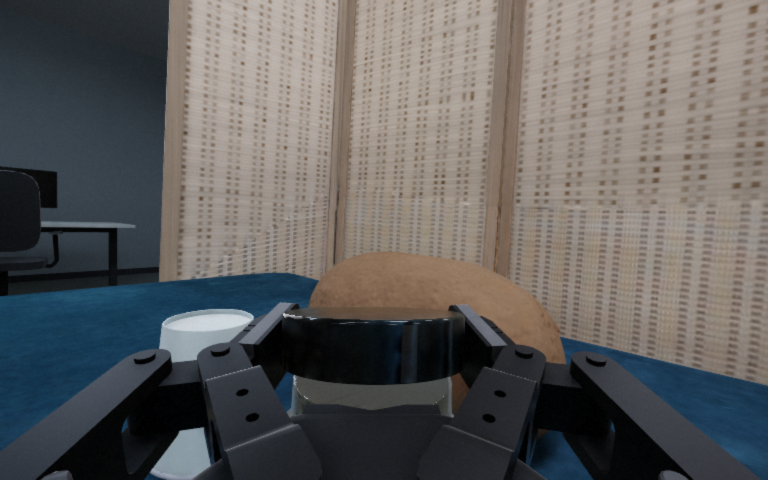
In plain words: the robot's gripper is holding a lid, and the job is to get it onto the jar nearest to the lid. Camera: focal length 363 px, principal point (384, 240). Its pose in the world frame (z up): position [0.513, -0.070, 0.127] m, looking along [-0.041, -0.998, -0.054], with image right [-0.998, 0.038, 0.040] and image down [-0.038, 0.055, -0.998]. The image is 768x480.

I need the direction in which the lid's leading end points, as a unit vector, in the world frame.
[-0.02, 0.18, -0.98]
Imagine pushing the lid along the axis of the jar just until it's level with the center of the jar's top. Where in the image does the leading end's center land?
(372, 377)
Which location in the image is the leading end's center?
(373, 360)
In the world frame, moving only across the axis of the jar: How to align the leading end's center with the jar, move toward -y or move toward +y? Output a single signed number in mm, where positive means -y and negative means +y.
3.3
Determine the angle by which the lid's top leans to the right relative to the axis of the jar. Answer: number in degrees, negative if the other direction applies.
-1
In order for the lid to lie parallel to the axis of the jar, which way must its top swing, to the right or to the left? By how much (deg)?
Right, 1°
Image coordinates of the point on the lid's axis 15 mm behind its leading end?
(374, 318)
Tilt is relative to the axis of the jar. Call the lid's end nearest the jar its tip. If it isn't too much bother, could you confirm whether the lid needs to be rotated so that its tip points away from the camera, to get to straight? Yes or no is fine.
Yes
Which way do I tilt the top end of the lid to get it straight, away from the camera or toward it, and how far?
Toward the camera, 10 degrees
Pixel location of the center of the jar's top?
(373, 373)
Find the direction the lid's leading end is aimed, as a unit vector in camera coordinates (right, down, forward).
[-0.01, 0.99, -0.12]
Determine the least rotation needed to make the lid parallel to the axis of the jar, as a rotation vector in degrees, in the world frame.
[-10, -1, 0]
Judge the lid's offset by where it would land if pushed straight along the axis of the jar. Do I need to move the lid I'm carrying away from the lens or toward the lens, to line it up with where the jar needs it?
I need to move it away from the lens.
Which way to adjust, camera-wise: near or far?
Far.
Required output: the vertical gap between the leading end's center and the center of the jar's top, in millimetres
6.0 mm
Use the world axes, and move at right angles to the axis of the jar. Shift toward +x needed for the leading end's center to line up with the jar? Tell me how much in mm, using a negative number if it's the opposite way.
-0.2
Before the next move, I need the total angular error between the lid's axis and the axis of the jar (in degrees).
10°
